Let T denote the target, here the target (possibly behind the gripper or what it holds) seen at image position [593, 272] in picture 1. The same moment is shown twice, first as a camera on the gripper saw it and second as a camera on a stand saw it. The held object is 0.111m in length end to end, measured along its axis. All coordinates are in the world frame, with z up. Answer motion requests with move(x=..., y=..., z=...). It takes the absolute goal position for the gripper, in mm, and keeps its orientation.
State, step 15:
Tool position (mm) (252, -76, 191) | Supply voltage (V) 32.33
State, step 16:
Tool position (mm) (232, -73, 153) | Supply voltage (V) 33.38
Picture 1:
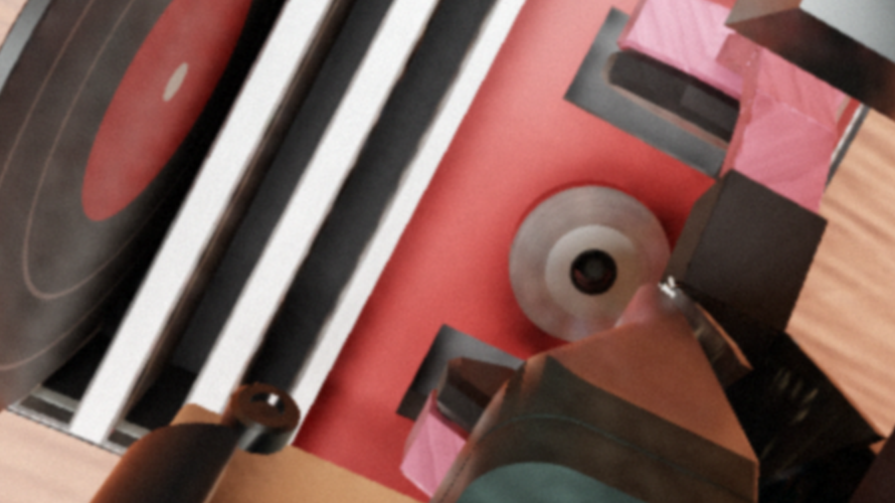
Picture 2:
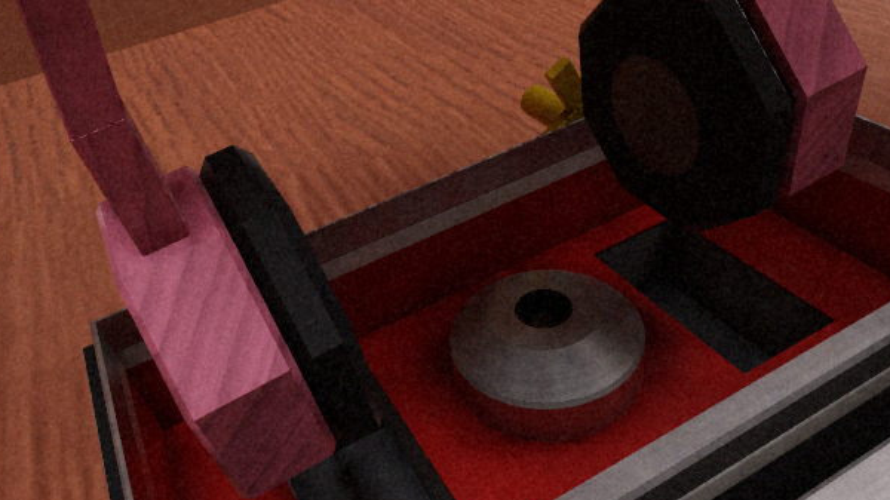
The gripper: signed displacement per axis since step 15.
(-20, 3, -38)

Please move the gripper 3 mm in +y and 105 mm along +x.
move(x=337, y=-70, z=153)
